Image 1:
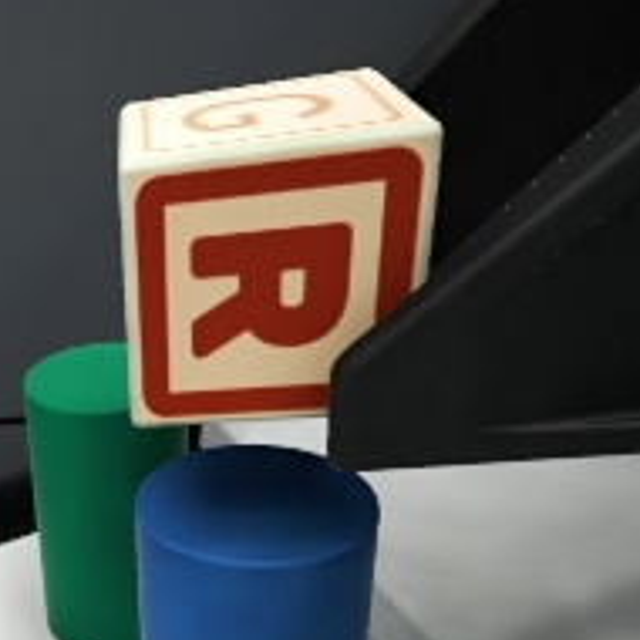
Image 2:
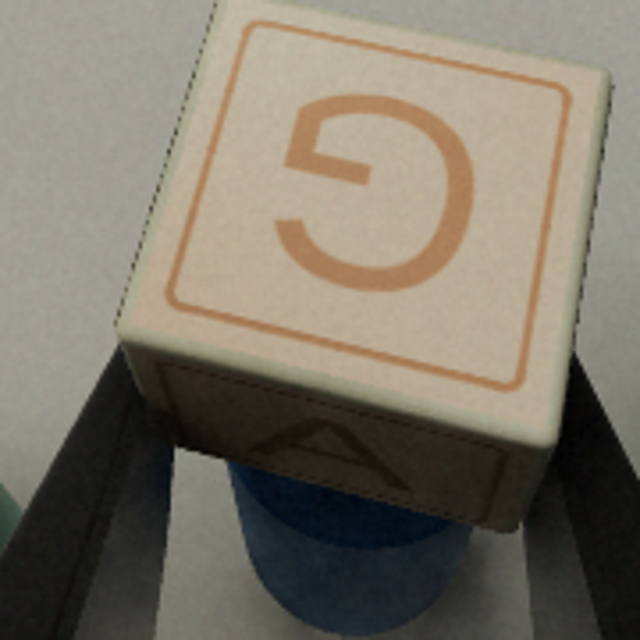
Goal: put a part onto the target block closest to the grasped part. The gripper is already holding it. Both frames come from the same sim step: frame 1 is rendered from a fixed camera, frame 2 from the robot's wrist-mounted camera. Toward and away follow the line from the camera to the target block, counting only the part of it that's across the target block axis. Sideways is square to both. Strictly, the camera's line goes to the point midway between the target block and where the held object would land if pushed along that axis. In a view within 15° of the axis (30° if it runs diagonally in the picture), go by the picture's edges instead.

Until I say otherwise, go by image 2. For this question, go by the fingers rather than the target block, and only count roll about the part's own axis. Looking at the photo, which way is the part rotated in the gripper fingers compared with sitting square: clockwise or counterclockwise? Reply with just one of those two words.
clockwise
